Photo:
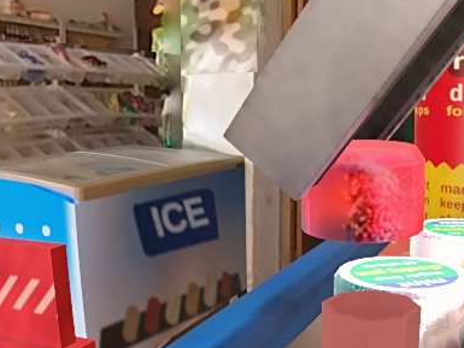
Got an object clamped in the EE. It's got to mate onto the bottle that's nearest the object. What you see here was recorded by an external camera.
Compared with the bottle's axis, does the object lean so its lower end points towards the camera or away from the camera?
Away
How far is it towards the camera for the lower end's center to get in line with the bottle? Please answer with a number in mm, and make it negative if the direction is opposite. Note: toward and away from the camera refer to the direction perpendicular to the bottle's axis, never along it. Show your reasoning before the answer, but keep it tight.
Lower end at [362, 227], bottle at [371, 304]
Gap along the axis ≈ 17.8 mm
Pushed straight on, it lands at [360, 299]
Its miss has a component of 5.2 px away from the camera
Scale that way ≈ 1.29 px/mm
Offset = 5.2 / 1.29 = 4.0 mm
So: 4.0
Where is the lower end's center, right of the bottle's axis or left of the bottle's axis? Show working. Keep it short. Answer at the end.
Lower end at [362, 227], bottle at [371, 304]
Gap along the axis ≈ 17.8 mm
Pushed straight on, it lands at [360, 299]
Its miss has a component of 11.0 px left
Scale that way ≈ 4.15 px/mm
Offset = 11.0 / 4.15 = 2.7 mm
So: Left
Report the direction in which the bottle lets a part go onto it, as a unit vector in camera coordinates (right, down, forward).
[0.01, 0.97, 0.24]
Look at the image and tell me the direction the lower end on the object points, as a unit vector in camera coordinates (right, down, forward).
[0.03, 0.95, 0.30]
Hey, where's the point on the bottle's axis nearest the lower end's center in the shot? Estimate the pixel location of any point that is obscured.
[373, 231]
